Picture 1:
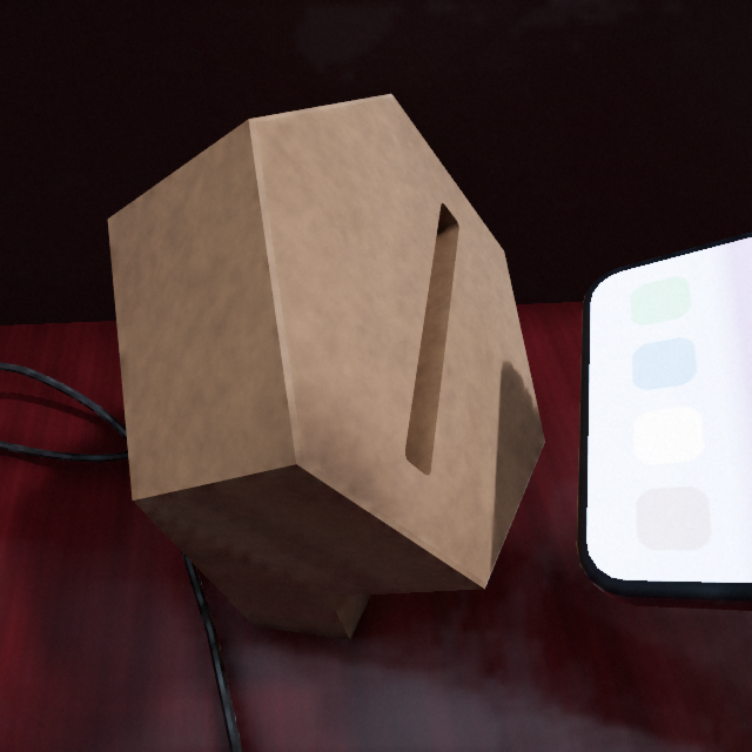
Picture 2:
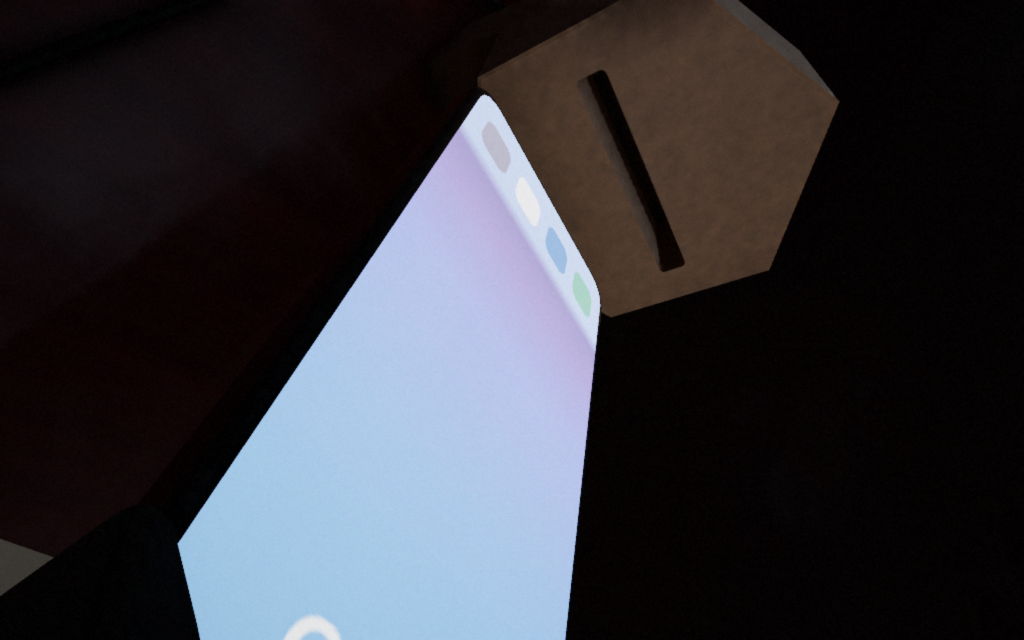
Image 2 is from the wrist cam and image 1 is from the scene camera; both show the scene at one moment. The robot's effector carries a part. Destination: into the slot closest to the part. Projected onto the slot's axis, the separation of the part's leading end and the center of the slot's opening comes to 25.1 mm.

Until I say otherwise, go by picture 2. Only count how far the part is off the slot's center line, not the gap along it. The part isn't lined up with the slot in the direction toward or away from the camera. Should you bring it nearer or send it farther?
Farther
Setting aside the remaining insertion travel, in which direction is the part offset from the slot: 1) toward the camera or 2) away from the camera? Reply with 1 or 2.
1
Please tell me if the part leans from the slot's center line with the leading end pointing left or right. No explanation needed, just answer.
right
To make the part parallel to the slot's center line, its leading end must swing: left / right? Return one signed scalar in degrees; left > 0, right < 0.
3
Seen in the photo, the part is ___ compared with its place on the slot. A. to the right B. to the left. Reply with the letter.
B
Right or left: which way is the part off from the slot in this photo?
It's off to the left.
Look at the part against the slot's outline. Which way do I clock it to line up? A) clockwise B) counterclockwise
A
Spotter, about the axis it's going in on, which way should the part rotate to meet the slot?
Clockwise
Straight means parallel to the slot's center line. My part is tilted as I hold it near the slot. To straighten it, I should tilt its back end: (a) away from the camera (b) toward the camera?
a
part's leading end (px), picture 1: (584, 419)
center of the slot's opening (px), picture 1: (436, 321)
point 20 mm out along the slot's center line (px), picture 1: (515, 294)
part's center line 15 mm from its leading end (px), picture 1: (658, 409)
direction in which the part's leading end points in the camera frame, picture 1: [-0.79, 0.17, 0.58]
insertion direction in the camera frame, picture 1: [-0.79, 0.24, 0.56]
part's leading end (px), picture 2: (538, 202)
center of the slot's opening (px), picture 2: (636, 183)
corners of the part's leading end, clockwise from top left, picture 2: (466, 105), (492, 90), (599, 283), (575, 291)
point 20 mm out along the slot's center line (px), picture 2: (638, 215)
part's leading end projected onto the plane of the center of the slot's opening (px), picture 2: (545, 162)
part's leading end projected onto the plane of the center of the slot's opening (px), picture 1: (481, 440)
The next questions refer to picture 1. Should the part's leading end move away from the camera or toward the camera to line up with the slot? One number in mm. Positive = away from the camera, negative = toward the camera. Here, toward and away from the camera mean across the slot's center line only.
-5.9
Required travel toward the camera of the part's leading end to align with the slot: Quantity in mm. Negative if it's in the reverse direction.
5.9
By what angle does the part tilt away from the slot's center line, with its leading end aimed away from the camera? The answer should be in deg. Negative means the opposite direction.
1
